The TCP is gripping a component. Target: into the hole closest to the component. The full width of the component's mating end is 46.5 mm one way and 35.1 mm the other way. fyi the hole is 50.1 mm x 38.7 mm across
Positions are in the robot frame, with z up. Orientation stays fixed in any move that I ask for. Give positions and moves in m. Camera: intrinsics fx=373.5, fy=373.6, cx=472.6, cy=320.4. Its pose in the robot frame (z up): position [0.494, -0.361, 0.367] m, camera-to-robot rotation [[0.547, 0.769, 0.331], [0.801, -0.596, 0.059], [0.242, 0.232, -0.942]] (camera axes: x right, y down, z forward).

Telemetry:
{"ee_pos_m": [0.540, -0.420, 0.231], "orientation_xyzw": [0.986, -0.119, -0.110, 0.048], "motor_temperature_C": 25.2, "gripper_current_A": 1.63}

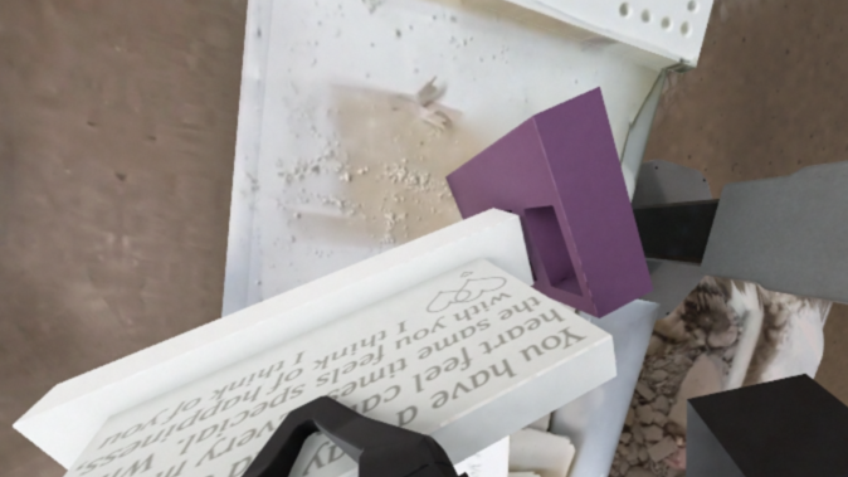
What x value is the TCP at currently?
0.540 m
